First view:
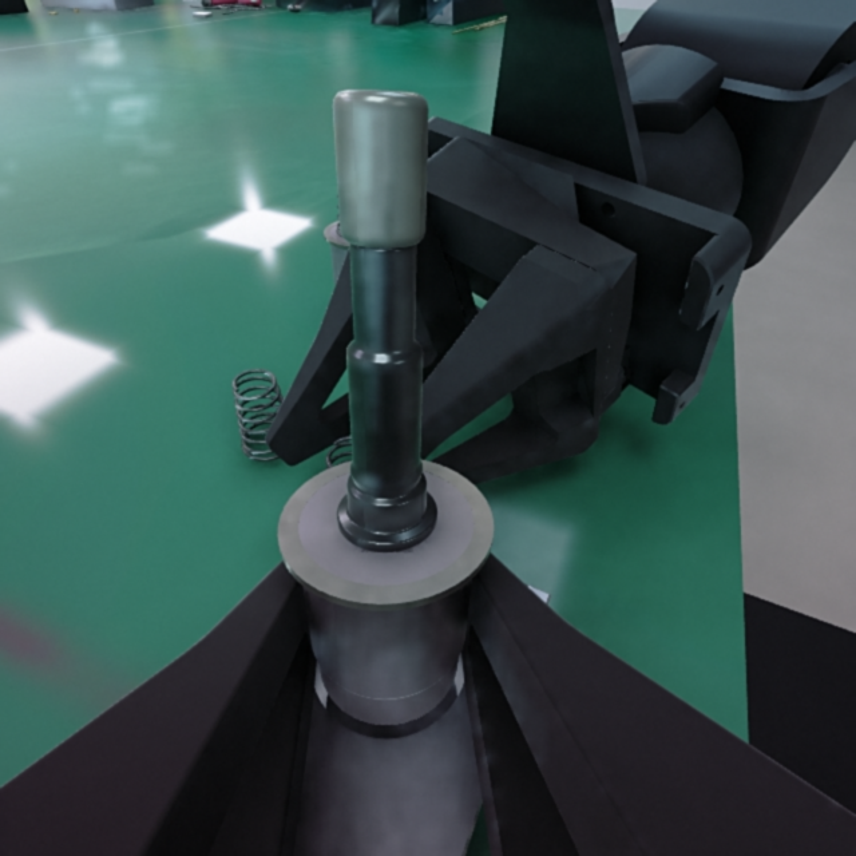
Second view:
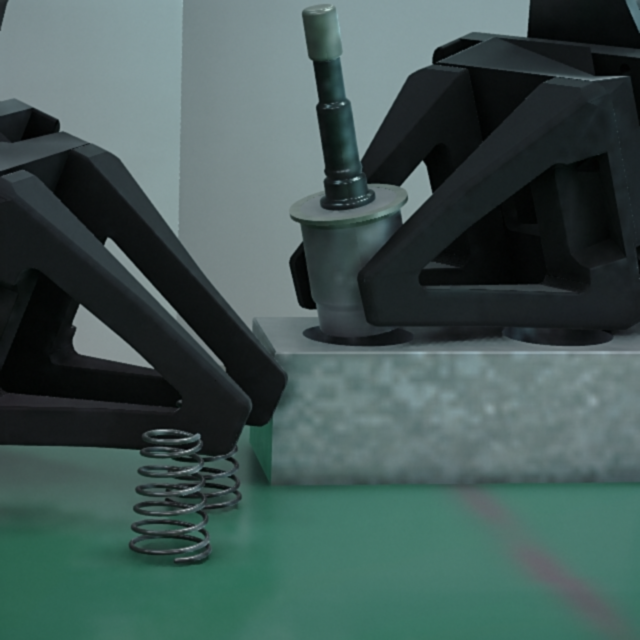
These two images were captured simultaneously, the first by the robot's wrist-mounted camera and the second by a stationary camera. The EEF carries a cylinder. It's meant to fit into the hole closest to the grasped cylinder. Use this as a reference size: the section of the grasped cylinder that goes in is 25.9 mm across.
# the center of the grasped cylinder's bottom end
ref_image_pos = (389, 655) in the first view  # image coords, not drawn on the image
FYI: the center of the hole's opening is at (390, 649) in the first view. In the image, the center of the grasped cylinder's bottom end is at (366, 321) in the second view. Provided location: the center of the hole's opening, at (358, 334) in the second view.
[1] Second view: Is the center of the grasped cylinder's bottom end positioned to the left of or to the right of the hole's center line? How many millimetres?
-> right, 1.9 mm
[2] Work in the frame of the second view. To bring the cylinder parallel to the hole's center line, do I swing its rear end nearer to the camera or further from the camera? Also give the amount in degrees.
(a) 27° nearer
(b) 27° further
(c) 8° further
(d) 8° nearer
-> c
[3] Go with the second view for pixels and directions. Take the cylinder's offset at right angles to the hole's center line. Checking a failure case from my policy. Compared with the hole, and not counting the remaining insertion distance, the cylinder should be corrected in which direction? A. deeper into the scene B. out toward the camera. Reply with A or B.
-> B
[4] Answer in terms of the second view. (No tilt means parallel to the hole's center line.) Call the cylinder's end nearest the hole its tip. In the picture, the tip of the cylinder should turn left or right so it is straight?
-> left
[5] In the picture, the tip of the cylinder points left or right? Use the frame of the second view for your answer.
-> right
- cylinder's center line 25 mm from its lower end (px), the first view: (388, 554)
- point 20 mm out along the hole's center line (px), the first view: (388, 597)
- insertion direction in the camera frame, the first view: [-0.03, 0.72, 0.70]
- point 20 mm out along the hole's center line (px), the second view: (361, 258)
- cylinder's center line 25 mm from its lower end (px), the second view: (352, 230)
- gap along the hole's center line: 3.3 mm
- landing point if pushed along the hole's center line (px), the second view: (365, 333)
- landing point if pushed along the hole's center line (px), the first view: (390, 662)
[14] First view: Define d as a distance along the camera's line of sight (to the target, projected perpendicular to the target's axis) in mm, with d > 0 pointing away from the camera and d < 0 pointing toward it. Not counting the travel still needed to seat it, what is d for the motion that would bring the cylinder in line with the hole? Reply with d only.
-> 2.4
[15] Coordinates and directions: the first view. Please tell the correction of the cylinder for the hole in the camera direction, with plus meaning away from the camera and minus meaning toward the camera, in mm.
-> +2.4 mm
